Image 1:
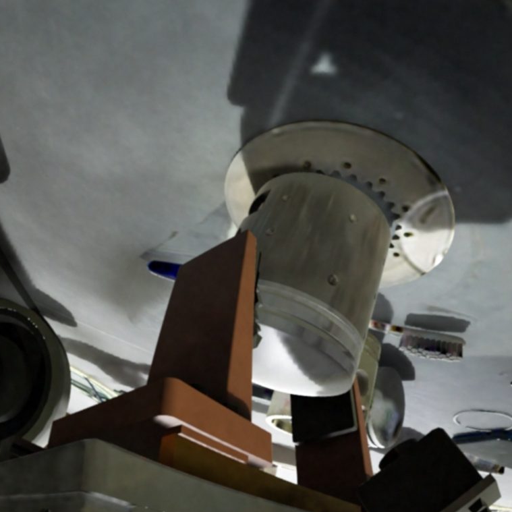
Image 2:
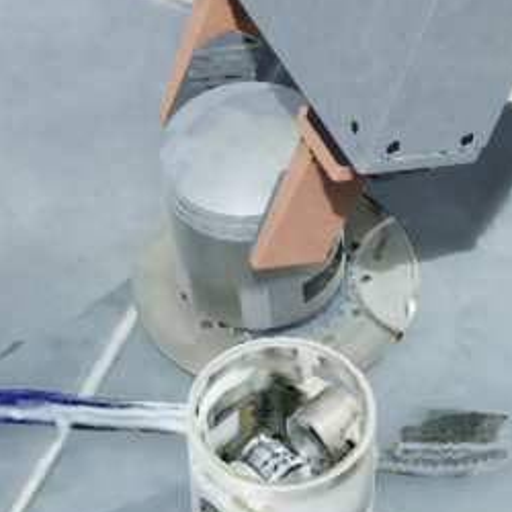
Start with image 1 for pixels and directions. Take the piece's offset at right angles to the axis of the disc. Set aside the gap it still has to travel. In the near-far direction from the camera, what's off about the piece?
It's too near the camera.
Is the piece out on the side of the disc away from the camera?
No
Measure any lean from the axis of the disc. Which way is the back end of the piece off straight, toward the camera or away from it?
Away from the camera, by 2°.
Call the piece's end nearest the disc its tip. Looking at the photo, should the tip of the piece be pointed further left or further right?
It should be pointed further left.
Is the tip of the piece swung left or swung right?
It's swung right.
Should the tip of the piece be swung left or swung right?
It should be swung left.
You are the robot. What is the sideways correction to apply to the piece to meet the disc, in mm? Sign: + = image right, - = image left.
+5.1 mm
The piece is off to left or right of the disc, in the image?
Left
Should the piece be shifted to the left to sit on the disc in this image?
No
